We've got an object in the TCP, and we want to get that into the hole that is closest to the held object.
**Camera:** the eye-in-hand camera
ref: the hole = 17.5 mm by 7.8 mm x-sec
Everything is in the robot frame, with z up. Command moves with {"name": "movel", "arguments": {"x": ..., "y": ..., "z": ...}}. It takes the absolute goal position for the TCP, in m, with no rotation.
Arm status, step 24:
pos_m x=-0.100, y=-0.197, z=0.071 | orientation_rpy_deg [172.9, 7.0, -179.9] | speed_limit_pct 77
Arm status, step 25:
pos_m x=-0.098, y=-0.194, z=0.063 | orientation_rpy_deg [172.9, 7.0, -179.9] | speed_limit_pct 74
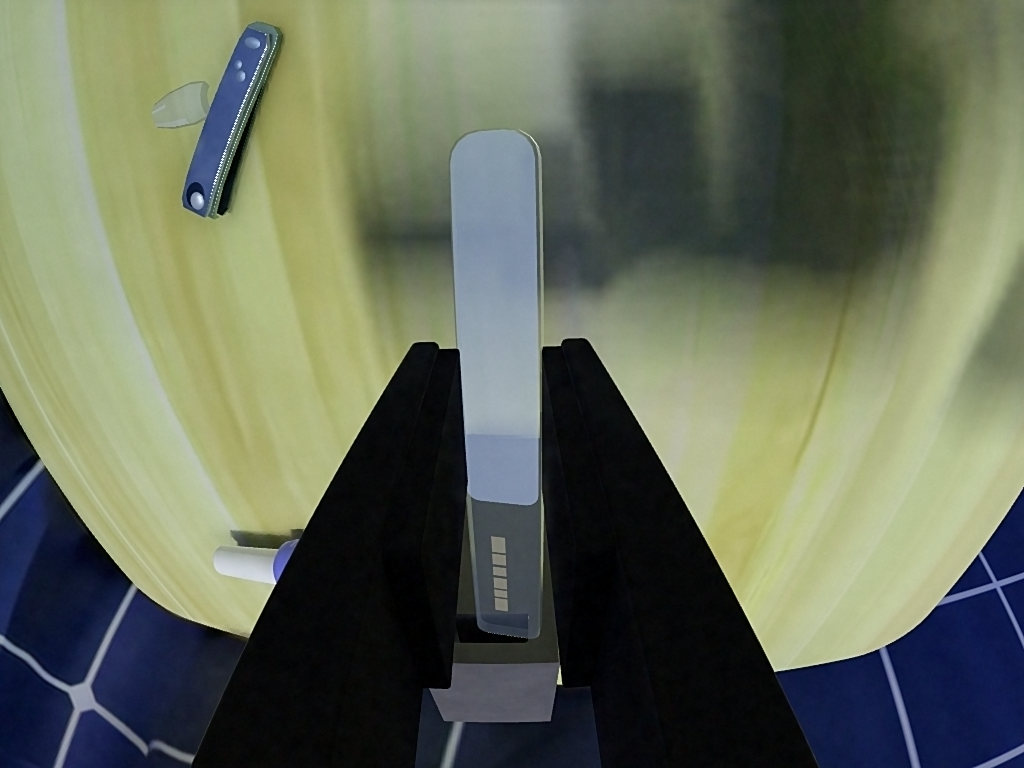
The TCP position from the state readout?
x=-0.098, y=-0.194, z=0.063
